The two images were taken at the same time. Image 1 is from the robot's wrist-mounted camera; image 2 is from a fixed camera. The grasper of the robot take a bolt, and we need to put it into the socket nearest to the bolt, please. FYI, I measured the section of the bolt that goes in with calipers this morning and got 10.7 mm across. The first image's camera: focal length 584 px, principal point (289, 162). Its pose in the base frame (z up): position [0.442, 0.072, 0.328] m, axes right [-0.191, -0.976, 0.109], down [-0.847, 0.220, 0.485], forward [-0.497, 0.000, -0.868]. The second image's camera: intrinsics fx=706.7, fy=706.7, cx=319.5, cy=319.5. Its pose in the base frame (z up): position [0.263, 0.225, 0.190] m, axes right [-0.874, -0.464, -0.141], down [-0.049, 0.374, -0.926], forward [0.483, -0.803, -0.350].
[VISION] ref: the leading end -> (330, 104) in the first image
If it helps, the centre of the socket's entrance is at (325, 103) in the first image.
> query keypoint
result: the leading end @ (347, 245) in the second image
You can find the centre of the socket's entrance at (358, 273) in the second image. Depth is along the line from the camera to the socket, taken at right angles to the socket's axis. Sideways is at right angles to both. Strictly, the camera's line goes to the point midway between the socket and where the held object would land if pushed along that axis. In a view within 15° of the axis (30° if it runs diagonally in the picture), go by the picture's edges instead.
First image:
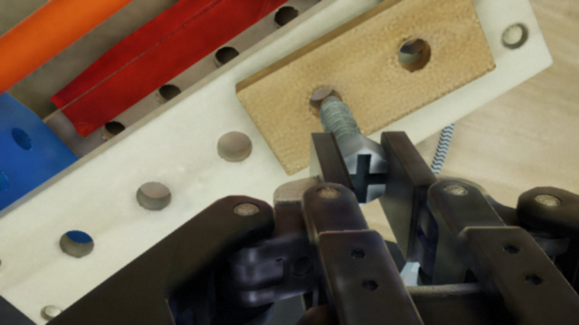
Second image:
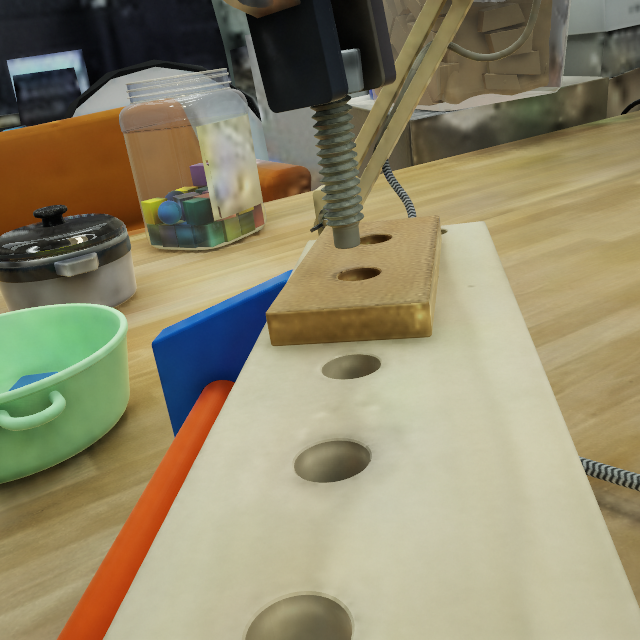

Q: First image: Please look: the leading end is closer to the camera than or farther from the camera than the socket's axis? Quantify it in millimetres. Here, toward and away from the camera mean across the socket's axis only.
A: Closer, 2.7 mm
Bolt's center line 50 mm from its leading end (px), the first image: (361, 177)
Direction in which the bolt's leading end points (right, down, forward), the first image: [-0.11, -0.50, 0.86]
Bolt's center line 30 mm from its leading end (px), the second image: (334, 137)
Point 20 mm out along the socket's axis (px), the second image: (350, 203)
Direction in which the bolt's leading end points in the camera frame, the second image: [0.13, 0.92, 0.36]
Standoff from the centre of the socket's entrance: 7.8 mm
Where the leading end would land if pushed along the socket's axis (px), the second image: (351, 272)
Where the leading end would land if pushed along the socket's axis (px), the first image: (327, 96)
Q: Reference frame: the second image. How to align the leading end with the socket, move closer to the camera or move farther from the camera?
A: Closer
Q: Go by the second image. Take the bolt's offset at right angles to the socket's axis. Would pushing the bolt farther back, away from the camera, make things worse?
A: Yes
